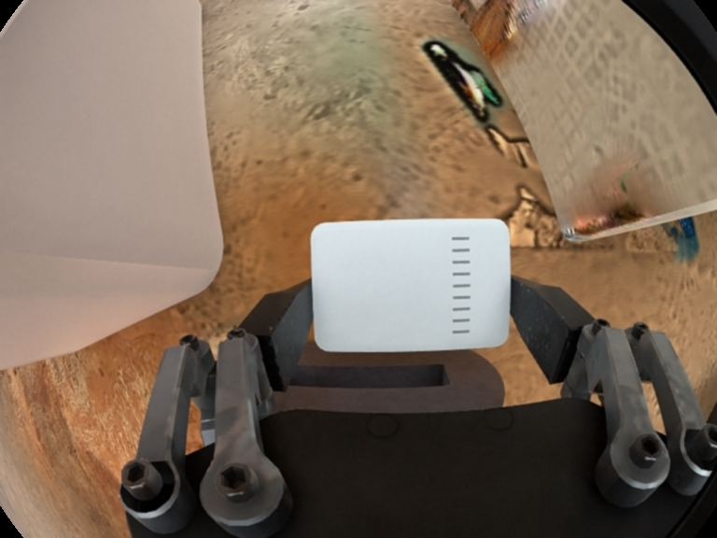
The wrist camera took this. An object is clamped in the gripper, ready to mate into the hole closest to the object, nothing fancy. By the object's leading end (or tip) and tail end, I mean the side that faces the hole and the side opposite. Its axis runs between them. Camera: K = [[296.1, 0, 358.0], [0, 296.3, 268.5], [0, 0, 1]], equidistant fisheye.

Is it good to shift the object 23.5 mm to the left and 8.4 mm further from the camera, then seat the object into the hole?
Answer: Not yet. Swing the object's tail end 4.2° nearer to the camera, pivoting on its leading end. Then make that move, and slide it straight in.
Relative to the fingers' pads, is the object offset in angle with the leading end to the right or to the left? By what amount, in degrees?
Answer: 0.0°
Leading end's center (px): (412, 345)
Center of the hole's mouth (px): (360, 376)
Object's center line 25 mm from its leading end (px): (412, 287)
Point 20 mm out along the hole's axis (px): (358, 337)
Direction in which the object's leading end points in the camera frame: [0.03, 1.00, 0.03]
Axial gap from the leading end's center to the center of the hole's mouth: 18.2 mm
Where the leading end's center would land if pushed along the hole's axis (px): (412, 382)
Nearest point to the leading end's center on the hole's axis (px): (358, 341)
